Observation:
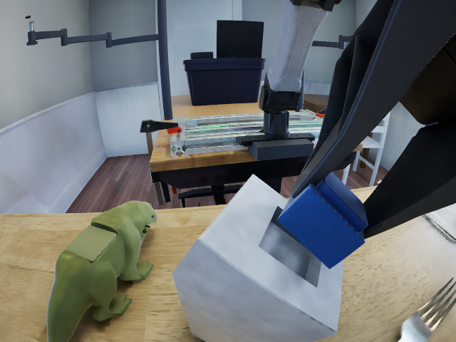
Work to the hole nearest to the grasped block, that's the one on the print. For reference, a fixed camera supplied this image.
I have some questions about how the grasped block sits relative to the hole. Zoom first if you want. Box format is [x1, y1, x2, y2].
[220, 160, 400, 340]
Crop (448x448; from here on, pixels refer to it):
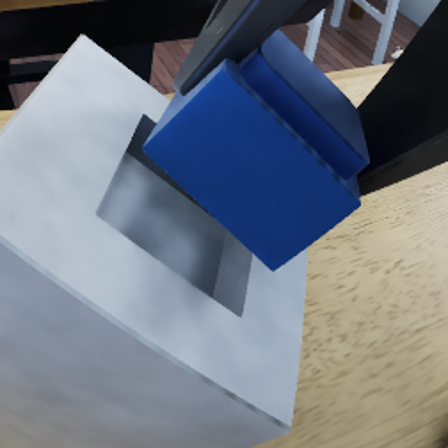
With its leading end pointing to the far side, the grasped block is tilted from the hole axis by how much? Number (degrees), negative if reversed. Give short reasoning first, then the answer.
If it were straight, the grasped block would be seen about 60° from end-on
It's seen about 66° from end-on
Its tail end leans 66 - 60 = 6° to the far side, so its leading end points to the near side
So: -6
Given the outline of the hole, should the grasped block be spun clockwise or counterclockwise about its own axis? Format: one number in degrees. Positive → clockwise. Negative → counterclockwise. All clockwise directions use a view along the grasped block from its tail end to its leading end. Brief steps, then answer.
Across its leading end, its midline runs from (162, 113) to (279, 224)
Matched to the hole, that would run from (160, 117) to (279, 218)
So it's rolled about 7° clockwise
So: -7
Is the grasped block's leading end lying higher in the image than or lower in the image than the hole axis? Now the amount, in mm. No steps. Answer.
1.4 mm higher
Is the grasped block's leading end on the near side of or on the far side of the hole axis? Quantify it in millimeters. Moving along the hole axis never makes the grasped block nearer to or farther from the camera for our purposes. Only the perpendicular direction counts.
5.4 mm to the far side
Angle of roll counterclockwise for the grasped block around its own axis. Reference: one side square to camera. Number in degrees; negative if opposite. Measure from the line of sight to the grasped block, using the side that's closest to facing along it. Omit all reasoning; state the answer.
+15
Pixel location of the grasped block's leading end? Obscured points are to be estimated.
(223, 170)
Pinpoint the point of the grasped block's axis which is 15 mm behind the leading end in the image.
(280, 118)
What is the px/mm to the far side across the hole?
3.1
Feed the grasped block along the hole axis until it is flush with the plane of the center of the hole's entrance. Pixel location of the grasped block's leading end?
(197, 192)
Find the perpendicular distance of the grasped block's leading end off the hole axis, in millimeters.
5.6
